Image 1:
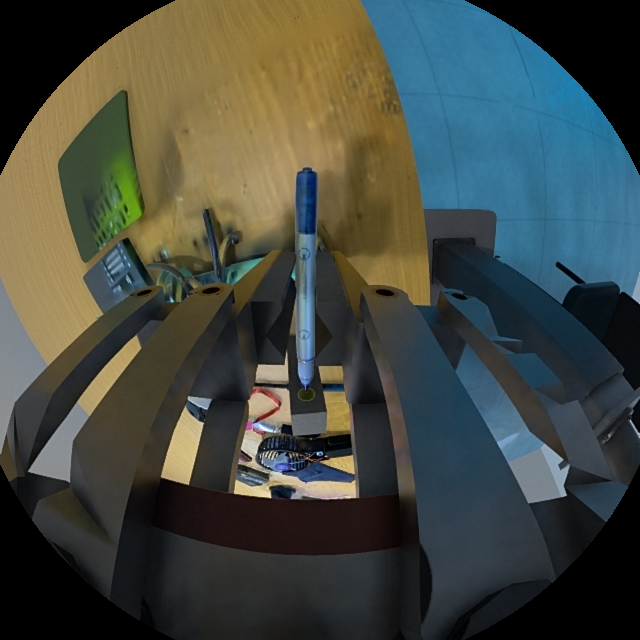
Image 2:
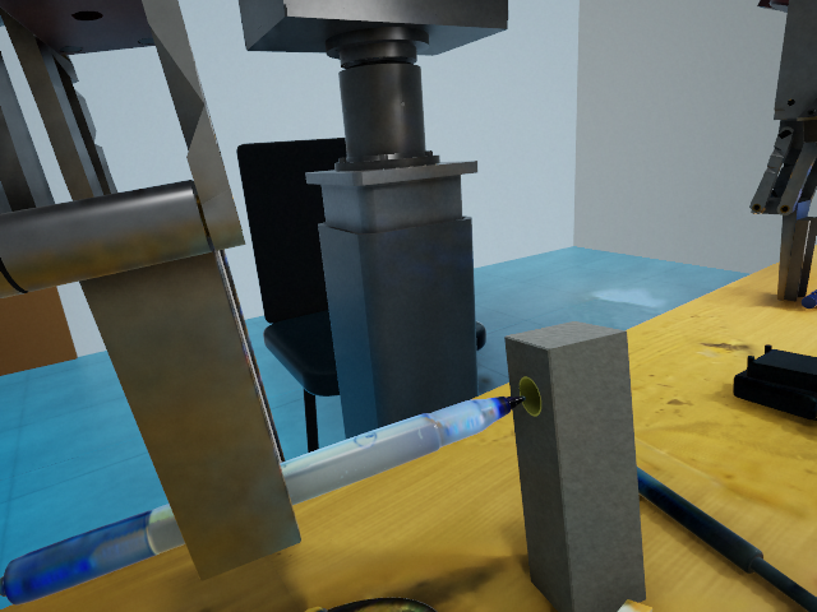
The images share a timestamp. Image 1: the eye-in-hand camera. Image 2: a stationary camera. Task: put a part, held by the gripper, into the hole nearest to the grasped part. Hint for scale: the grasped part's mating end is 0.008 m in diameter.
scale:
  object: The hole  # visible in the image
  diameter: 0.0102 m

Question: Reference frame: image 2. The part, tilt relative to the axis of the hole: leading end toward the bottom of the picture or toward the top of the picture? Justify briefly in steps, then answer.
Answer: Leading end at [525, 397]
50 mm back along its center line: [351, 460]
If it were straight, that would be at [348, 444]
The difference has a component of 17.1 px toward the bottom of the picture
At about 4.18 px/mm, that's 17.1 / 4.18 = 4.1 mm
Its back end leans asin(4.1 / 50) = 5° that way, so its leading end points toward the top of the picture
Answer: Up

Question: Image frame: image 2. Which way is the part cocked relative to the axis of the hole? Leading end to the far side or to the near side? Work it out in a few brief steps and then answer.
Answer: Leading end at [525, 397]
50 mm back along its center line: [351, 460]
If it were straight, that would be at [348, 444]
The difference has a component of 1.6 px to the far side
At about 0.58 px/mm, that's 1.6 / 0.58 = 2.8 mm
Its back end leans asin(2.8 / 50) = 3° that way, so its leading end points to the near side
Answer: Near side

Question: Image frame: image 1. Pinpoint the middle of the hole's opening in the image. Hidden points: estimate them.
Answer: [306, 394]

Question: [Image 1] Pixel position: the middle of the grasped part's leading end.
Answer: [306, 392]

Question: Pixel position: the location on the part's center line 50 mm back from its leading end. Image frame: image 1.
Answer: [305, 322]

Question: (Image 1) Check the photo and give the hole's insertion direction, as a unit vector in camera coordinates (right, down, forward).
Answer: [-0.02, 0.84, 0.54]

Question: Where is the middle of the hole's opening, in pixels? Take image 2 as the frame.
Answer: [529, 396]

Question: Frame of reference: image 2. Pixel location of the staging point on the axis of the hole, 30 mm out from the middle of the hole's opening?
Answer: [429, 422]

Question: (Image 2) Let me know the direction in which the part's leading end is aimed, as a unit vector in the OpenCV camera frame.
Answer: [0.93, -0.26, 0.27]

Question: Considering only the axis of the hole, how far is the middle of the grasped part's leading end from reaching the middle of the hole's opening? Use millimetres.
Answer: 1.6 mm

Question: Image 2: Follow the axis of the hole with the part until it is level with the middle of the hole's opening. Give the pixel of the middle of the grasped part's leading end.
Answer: [530, 396]

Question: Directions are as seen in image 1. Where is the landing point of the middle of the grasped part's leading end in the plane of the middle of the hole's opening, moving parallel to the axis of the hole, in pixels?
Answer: [306, 394]
